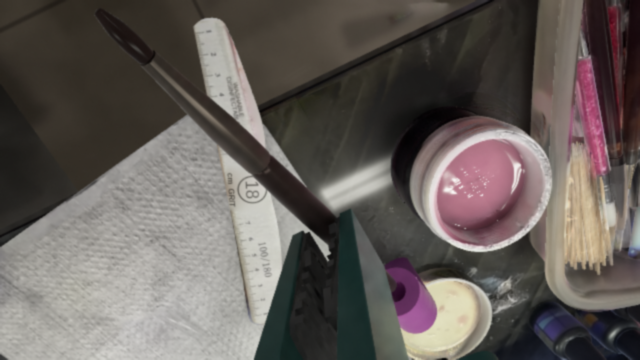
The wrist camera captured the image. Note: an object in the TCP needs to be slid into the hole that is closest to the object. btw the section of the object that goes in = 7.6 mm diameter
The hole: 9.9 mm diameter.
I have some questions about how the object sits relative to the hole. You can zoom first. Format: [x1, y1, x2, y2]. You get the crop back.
[340, 230, 440, 330]
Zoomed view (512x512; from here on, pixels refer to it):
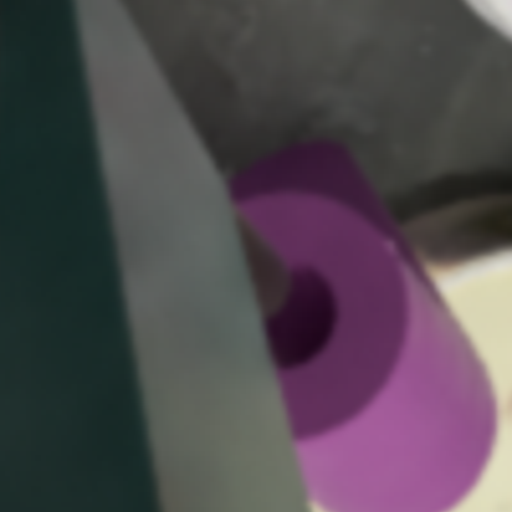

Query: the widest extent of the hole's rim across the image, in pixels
111

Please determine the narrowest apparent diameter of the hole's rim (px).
106

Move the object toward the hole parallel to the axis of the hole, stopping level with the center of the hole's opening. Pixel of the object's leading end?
[297, 326]

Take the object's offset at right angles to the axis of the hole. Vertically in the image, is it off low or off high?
Low

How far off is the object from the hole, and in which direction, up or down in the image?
1.4 mm down

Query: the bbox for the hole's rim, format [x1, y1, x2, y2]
[229, 259, 336, 369]

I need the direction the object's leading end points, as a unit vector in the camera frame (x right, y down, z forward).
[0.43, 0.48, 0.77]

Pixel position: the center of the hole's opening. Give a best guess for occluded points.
[282, 313]

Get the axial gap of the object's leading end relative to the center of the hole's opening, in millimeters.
11.1

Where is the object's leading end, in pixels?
[260, 290]

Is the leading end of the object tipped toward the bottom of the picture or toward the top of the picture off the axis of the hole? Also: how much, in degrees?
Hard to tell from this view: probably between 31° up and 5° down. A closer look or another angle would help.
